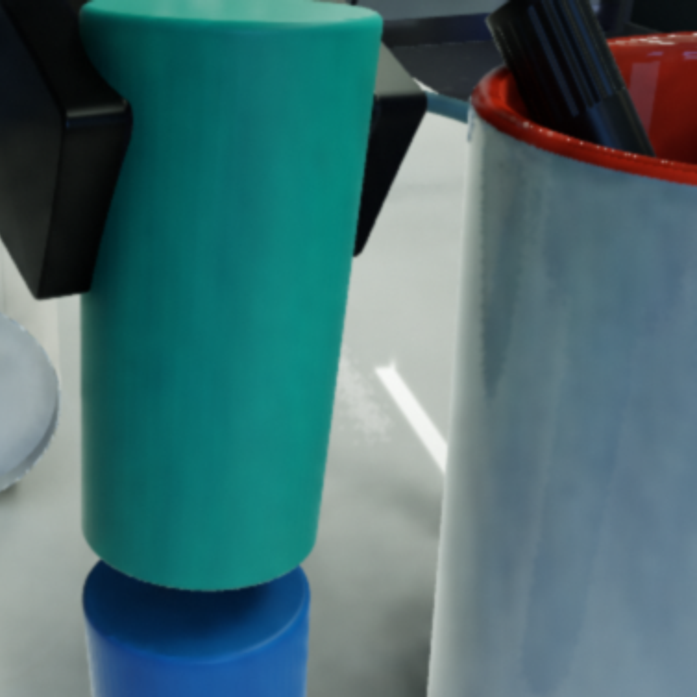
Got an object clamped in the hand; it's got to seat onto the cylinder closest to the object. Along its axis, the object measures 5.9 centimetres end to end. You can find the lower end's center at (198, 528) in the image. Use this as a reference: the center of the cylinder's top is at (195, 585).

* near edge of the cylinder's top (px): (197, 660)

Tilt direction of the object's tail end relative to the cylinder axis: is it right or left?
right
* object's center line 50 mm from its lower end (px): (223, 103)
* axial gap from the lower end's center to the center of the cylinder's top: 8 mm

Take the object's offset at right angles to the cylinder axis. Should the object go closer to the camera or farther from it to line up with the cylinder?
Closer

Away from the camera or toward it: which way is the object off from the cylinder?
away

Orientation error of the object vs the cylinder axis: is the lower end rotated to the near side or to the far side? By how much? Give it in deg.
near side, 3°

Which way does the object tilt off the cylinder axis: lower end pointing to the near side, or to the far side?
near side
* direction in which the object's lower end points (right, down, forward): [-0.02, 0.86, 0.51]
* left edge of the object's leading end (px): (80, 524)
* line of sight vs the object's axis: 60°
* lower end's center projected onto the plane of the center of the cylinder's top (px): (199, 582)
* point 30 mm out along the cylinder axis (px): (189, 373)
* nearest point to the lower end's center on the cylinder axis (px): (193, 531)
